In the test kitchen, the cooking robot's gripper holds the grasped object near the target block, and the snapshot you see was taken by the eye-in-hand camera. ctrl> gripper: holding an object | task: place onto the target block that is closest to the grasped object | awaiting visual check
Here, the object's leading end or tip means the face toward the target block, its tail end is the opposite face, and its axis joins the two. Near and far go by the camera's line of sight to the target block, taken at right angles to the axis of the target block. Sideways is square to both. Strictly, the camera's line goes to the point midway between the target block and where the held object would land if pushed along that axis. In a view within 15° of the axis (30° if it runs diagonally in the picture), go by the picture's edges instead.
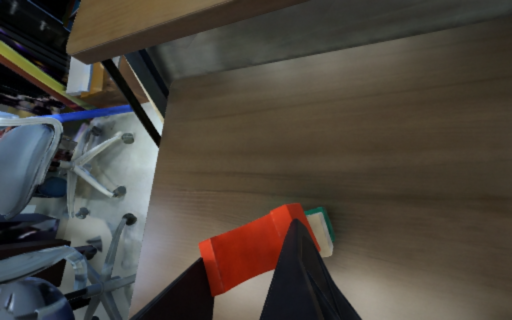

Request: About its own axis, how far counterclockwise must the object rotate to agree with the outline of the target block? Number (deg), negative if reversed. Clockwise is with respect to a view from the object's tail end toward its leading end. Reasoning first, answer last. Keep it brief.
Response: Across its leading end, its midline runs from [259, 219] to [276, 265]
Matched to the target block, that would run from [262, 218] to [273, 266]
So it's rolled about 7° counterclockwise
Final answer: -7
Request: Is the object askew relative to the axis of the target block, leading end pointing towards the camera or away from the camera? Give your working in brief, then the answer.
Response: Leading end at [267, 241]
20 mm back along its center line: [253, 248]
If it were straight, that would be at [255, 246]
The difference has a component of 2.4 px away from the camera
At about 1.66 px/mm, that's 2.4 / 1.66 = 1.4 mm
Its tail end leans asin(1.4 / 20) = 4° that way, so its leading end points towards the camera
Final answer: towards
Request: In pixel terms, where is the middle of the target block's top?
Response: [284, 242]
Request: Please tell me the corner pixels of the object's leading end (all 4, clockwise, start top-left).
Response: [224, 234], [299, 201], [321, 250], [237, 278]
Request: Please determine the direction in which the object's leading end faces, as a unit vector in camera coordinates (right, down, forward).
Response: [0.44, 0.17, 0.88]
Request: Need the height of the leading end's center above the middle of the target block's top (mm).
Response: 25.9
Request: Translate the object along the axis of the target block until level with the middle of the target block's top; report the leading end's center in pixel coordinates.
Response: [279, 236]
